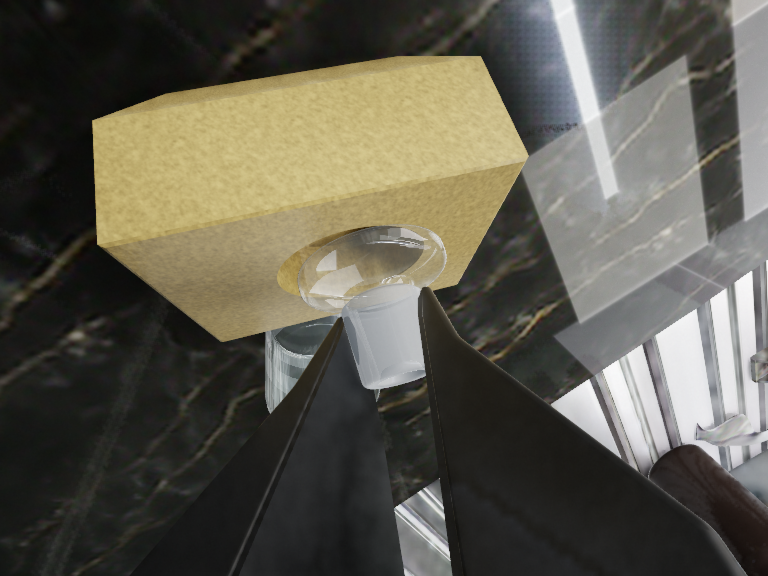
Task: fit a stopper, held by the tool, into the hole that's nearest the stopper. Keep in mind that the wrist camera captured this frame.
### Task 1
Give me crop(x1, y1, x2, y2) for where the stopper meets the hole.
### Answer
crop(140, 110, 450, 420)
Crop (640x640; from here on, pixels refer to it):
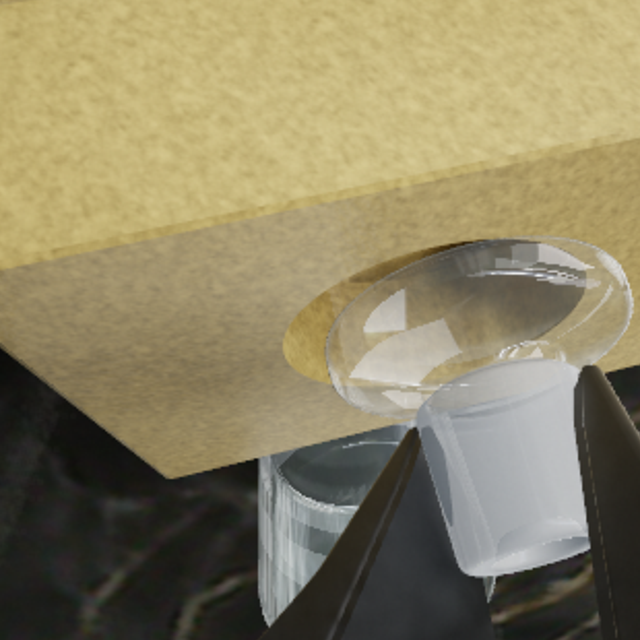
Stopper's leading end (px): [475, 315]
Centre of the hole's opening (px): [439, 322]
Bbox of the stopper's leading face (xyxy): [322, 228, 620, 381]
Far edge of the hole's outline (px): [456, 373]
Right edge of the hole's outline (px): [586, 281]
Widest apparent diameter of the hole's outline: 311 px
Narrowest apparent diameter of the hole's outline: 128 px
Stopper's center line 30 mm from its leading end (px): [541, 548]
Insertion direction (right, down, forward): [-0.27, -0.90, 0.34]
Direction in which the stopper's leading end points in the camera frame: [-0.26, -0.89, 0.36]
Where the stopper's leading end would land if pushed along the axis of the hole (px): [470, 300]
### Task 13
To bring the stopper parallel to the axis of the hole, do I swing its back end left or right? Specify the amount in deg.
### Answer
0°
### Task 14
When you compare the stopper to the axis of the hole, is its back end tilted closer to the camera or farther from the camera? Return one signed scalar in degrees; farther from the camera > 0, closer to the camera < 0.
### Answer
-1
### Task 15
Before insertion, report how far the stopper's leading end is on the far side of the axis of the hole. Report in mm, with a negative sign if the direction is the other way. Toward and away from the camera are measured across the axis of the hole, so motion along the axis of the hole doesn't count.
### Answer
-4.0
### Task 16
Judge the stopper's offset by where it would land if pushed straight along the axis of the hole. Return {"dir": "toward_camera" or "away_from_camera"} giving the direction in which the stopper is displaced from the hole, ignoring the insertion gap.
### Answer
{"dir": "toward_camera"}
